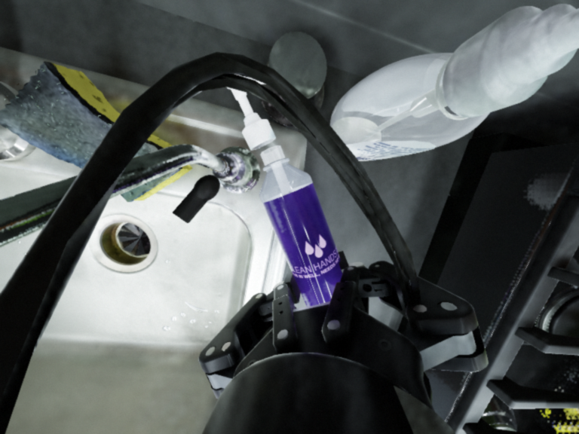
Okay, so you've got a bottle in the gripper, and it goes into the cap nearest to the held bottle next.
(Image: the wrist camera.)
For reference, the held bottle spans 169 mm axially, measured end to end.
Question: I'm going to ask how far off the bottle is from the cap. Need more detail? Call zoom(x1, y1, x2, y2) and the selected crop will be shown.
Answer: zoom(200, 100, 320, 220)
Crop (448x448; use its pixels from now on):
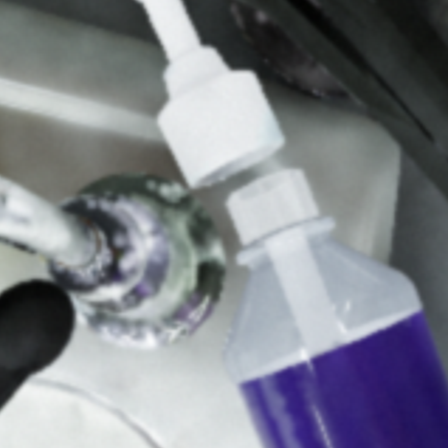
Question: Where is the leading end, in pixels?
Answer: (263, 186)
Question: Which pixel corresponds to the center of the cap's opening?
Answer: (237, 164)
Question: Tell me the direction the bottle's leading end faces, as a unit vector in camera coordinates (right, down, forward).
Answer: [-0.37, -0.91, -0.19]
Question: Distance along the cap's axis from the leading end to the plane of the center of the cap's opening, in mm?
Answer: 7 mm
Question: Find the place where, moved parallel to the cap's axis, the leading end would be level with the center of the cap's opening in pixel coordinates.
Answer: (249, 154)
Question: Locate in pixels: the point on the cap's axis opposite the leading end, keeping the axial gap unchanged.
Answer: (251, 195)
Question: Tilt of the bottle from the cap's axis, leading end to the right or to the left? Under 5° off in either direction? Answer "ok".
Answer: ok
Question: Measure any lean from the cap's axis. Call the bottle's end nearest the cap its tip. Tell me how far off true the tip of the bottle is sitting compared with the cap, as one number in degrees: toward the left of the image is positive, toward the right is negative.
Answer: -3°
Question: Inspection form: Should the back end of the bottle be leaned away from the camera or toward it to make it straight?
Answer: The back end should be leaned 6° away from the camera.
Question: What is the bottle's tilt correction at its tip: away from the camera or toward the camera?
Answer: The tip needs 6° toward the camera.
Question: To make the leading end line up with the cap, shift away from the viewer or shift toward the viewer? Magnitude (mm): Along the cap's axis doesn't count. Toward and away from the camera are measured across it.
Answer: Can't tell exactly from this view: probably between 10 mm toward and 9 mm away. I'd look again from closer, or from another side.
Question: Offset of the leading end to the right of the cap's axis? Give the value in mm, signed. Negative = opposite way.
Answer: +3
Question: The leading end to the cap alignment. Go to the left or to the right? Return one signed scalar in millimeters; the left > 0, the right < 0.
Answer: +3
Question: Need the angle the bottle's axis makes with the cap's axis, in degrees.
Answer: 7
